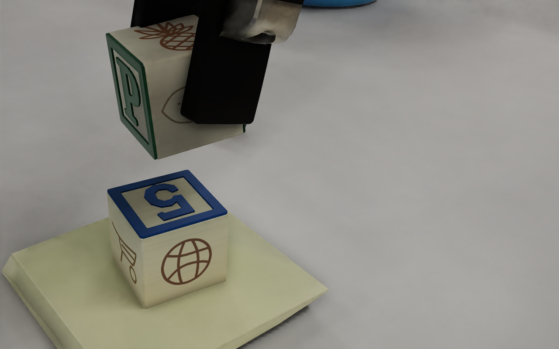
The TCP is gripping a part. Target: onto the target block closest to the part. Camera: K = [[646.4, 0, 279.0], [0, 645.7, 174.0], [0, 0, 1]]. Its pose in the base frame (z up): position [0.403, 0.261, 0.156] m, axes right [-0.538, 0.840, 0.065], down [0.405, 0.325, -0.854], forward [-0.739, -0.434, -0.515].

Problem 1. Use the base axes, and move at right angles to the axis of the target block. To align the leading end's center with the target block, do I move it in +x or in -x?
+x
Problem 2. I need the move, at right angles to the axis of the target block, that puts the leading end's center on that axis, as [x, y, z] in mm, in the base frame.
[8.0, -0.1, 0.0]
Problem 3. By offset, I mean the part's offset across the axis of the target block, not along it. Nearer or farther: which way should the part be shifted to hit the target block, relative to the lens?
Nearer
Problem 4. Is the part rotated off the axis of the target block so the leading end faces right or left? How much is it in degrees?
Right, 5.1°
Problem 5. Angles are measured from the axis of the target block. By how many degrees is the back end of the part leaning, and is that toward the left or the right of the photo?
5.1°, toward the left.
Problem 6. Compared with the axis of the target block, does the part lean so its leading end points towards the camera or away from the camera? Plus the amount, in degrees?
Away, 0.7°
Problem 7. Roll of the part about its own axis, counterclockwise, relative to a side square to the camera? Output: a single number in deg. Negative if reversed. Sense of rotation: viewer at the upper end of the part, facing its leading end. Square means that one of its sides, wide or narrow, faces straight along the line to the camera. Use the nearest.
20.8
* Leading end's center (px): (181, 127)
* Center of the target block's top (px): (166, 200)
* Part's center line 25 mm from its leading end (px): (172, 51)
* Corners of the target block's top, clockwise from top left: (105, 189), (188, 168), (229, 211), (140, 237)
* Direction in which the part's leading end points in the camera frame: [0.02, 0.84, 0.54]
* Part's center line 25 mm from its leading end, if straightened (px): (180, 51)
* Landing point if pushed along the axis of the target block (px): (182, 189)
